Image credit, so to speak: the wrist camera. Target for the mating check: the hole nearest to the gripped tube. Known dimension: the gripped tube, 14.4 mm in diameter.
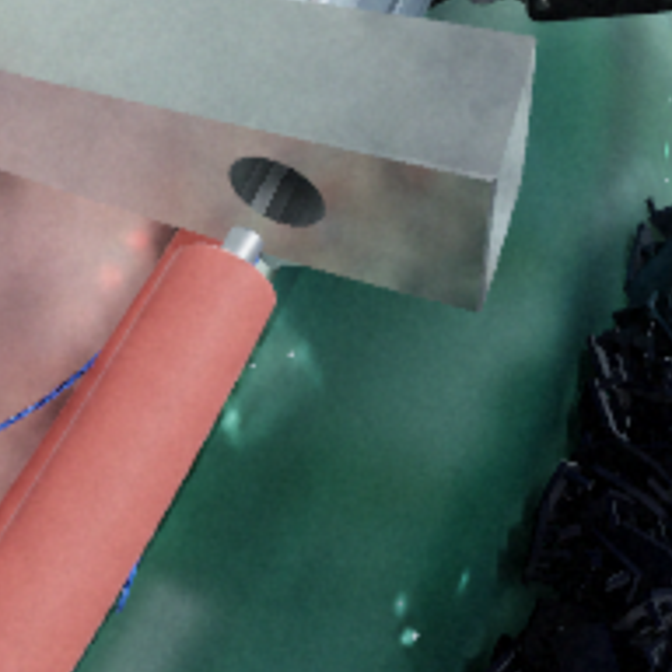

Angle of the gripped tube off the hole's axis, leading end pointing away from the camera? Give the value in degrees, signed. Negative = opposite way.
0
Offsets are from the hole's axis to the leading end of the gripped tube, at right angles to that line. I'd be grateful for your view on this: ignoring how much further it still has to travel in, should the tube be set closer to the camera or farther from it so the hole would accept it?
farther
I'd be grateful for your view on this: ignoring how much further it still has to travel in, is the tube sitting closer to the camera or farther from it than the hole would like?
closer
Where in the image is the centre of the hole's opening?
[276, 193]
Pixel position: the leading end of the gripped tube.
[248, 236]
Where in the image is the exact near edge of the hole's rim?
[290, 167]
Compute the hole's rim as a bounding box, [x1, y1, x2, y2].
[228, 156, 325, 226]
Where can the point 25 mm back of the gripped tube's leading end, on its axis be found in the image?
[159, 395]
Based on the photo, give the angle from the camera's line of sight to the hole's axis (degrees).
58
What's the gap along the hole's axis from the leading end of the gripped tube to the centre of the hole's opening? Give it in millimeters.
10.0 mm
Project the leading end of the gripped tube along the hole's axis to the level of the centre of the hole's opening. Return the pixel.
[279, 180]
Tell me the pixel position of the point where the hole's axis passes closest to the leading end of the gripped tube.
[245, 247]
